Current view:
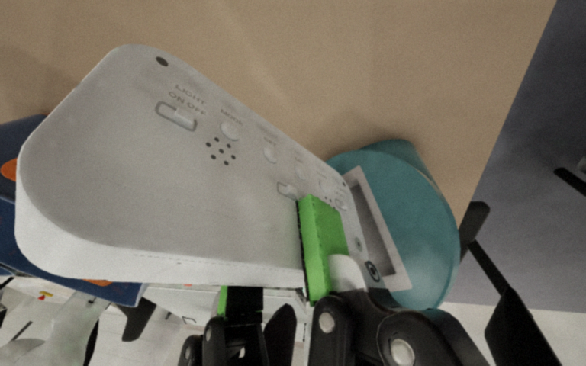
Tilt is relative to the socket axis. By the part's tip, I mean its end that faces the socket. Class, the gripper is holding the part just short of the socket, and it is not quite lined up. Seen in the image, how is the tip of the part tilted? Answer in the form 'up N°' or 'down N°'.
down 11°
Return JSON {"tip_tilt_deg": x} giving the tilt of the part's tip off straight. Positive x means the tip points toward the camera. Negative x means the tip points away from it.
{"tip_tilt_deg": -4}
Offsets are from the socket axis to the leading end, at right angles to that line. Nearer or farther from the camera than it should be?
farther
